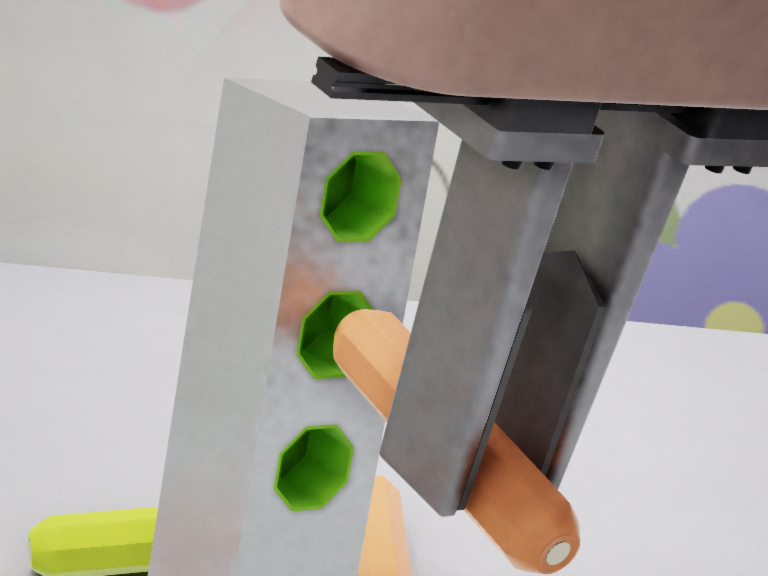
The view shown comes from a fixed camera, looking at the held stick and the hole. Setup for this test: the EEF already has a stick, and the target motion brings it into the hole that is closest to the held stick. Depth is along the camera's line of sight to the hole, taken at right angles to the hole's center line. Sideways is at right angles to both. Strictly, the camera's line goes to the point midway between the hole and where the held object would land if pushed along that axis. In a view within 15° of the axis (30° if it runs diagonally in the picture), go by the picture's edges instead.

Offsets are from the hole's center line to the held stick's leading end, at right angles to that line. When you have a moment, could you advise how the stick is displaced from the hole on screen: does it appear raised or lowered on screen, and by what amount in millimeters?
Raised, 3.3 mm
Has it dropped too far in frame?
No
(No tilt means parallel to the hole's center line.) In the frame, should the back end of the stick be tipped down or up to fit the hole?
up
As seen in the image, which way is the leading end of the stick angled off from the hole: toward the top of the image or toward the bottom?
top
